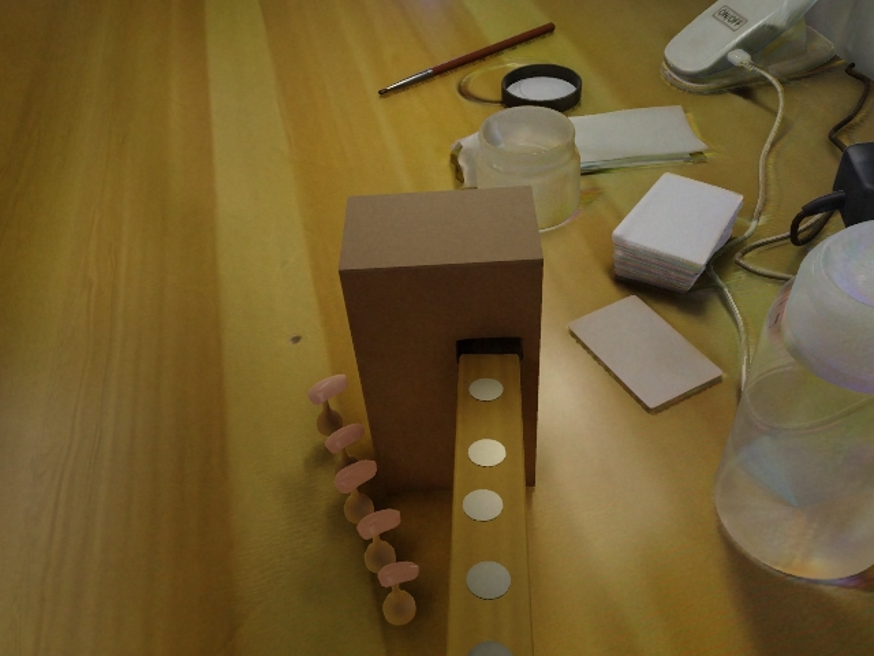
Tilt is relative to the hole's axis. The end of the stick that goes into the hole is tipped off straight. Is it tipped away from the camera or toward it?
away
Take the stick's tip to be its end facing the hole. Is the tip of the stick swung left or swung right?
It's swung right.
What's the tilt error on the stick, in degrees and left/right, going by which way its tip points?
2.8° right
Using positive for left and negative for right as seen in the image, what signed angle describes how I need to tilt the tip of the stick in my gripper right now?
2.8°
